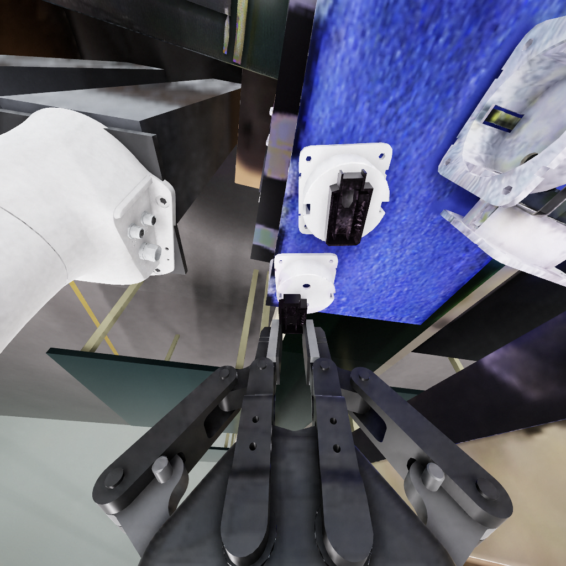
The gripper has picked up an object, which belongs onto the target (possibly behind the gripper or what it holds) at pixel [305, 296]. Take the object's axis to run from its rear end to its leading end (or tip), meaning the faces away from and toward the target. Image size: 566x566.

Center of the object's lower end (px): x=292, y=310
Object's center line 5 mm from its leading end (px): x=292, y=316
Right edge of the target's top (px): x=335, y=295
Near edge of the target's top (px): x=305, y=274
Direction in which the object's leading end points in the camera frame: [0.03, -0.71, 0.71]
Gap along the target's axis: 12.2 mm
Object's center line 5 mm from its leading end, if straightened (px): x=292, y=316

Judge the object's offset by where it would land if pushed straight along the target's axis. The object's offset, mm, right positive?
-9.5 mm

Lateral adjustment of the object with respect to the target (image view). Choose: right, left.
Right
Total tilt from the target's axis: 1°
